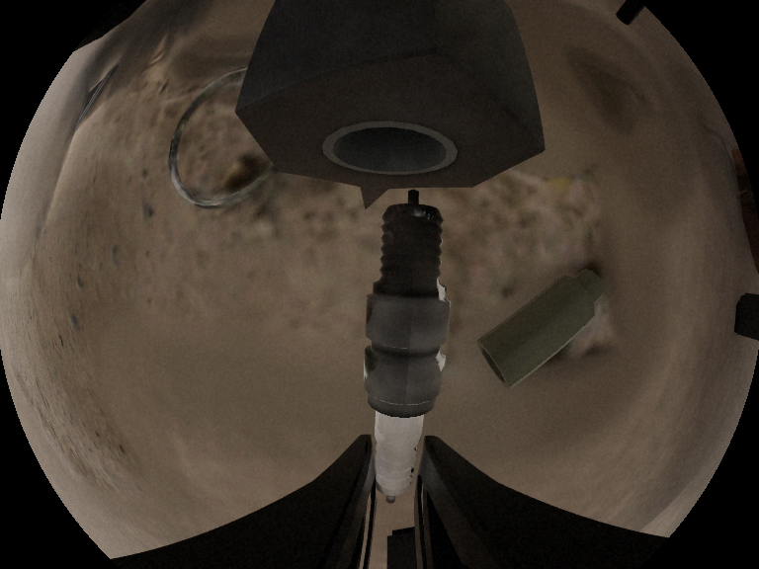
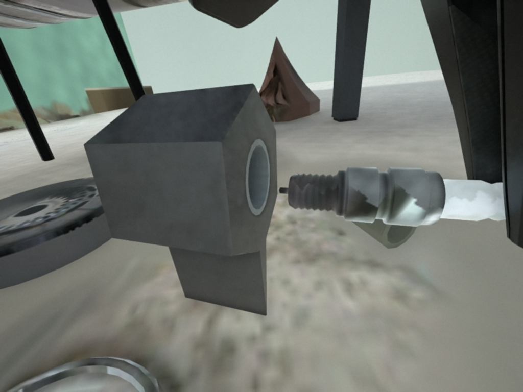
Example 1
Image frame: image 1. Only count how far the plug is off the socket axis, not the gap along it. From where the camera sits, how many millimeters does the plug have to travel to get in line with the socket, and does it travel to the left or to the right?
5 mm, to the left

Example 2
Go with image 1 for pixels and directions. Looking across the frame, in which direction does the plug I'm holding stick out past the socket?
To the right.

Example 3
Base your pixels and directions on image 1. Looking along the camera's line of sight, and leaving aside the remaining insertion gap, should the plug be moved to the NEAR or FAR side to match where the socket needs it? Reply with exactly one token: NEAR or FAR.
NEAR

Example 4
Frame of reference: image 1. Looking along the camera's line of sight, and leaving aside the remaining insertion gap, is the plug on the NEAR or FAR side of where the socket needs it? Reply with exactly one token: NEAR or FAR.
FAR
